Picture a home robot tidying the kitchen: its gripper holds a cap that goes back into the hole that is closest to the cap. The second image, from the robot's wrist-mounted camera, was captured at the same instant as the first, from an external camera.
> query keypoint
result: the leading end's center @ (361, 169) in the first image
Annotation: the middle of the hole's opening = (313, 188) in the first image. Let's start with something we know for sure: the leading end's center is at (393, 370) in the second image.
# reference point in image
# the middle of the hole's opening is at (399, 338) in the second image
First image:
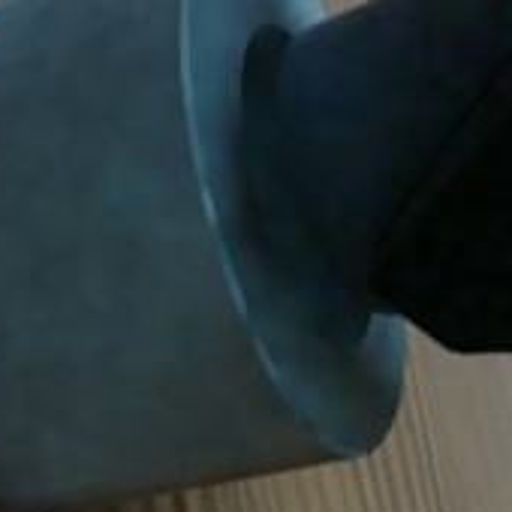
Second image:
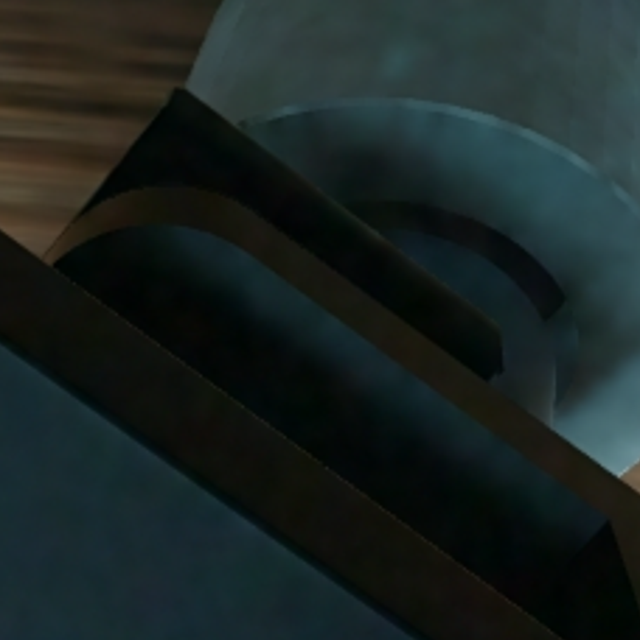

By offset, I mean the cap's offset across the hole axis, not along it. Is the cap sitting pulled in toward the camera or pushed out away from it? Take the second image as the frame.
Pulled in toward the camera, 1.8 mm.
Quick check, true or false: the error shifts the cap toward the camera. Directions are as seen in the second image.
True
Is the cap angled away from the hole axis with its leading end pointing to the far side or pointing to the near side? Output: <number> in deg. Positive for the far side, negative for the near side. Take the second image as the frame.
11
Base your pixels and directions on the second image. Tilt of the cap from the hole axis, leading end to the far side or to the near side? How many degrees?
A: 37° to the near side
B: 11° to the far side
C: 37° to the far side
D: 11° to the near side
B
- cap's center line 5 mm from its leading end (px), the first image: (401, 155)
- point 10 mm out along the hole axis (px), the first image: (398, 164)
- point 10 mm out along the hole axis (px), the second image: (385, 409)
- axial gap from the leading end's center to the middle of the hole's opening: 6.3 mm
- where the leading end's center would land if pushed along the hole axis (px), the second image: (401, 326)
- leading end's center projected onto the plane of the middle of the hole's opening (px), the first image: (307, 185)
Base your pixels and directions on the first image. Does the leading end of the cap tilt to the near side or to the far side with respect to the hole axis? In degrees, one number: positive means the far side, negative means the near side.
11
